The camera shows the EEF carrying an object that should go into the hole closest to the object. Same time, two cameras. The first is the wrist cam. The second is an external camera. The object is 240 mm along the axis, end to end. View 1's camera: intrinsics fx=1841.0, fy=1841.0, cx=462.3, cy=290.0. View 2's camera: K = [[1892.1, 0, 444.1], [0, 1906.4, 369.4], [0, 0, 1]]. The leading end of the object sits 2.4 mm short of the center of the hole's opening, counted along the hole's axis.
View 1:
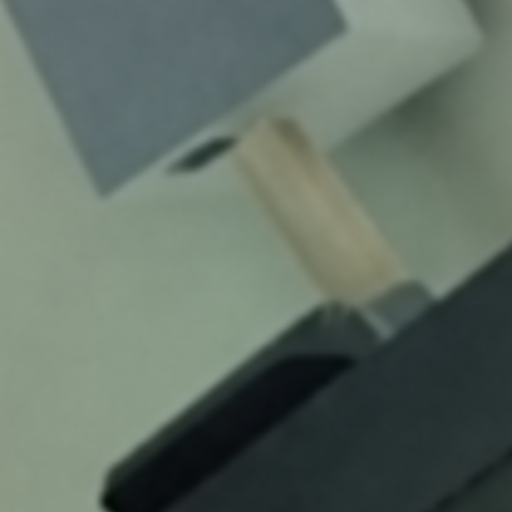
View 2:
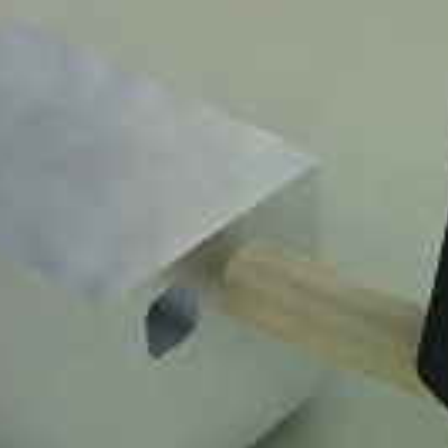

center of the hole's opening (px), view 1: (202, 156)
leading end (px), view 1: (259, 136)
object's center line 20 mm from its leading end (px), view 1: (365, 287)
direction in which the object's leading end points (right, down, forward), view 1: [-0.57, -0.81, 0.15]
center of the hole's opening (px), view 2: (172, 318)
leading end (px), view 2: (239, 275)
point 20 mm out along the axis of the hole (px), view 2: (315, 394)
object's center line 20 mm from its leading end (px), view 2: (396, 341)
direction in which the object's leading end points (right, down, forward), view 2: [-0.87, -0.37, 0.32]
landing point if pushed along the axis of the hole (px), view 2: (222, 267)
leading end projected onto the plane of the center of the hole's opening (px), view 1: (249, 117)
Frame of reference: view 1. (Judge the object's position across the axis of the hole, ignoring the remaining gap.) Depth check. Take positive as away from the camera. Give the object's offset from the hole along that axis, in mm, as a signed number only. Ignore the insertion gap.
-5.7
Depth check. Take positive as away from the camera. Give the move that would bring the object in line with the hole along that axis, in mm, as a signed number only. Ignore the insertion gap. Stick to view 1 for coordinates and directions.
+5.7
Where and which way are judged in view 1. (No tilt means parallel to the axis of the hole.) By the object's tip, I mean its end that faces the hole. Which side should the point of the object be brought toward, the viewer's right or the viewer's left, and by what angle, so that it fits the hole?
The viewer's right, 8°
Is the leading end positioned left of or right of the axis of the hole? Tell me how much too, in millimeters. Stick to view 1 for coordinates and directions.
right, 6.4 mm
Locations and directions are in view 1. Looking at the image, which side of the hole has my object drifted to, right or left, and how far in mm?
Right, 6.4 mm
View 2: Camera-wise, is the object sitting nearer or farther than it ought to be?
farther
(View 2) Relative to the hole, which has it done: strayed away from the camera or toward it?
away
